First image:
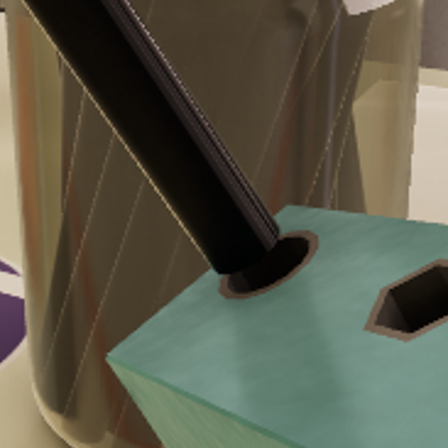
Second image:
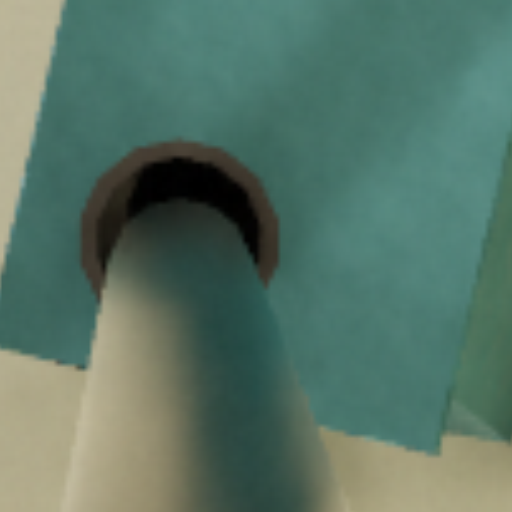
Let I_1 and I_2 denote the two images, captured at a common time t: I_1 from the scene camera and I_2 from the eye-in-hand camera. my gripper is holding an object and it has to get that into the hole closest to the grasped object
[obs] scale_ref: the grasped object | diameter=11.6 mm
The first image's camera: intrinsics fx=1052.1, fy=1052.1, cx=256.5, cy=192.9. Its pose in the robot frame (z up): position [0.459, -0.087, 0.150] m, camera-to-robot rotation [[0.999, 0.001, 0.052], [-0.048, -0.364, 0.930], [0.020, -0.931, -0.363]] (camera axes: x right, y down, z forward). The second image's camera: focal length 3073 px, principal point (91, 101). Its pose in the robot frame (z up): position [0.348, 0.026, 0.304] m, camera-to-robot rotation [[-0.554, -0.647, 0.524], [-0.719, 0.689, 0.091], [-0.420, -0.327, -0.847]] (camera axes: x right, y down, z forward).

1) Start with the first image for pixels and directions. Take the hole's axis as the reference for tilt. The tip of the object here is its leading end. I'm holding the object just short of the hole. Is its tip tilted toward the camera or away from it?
Away from the camera.
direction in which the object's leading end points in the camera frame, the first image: [0.51, 0.77, 0.39]
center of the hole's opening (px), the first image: (268, 264)
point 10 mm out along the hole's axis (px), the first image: (235, 208)
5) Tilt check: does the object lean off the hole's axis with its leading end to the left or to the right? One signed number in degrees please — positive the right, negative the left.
+4
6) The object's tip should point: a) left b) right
a
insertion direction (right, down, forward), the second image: [0.10, -0.03, 0.99]
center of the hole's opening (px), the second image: (178, 240)
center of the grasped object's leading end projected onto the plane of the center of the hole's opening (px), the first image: (256, 266)
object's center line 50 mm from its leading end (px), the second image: (186, 334)
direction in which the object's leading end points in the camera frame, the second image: [0.02, -0.03, 1.00]
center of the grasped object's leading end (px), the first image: (246, 248)
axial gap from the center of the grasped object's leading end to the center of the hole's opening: 3.2 mm
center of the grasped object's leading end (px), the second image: (180, 270)
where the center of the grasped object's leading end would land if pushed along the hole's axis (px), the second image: (183, 266)
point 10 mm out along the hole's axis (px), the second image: (169, 249)
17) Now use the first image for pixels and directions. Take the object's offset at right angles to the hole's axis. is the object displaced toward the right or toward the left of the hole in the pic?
toward the left
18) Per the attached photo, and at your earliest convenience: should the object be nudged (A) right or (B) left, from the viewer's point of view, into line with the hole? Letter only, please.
A
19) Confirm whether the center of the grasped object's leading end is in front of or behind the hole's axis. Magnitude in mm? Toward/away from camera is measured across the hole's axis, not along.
behind, 1.5 mm
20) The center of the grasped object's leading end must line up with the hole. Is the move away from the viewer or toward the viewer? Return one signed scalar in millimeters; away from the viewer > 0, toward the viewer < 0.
-1.5
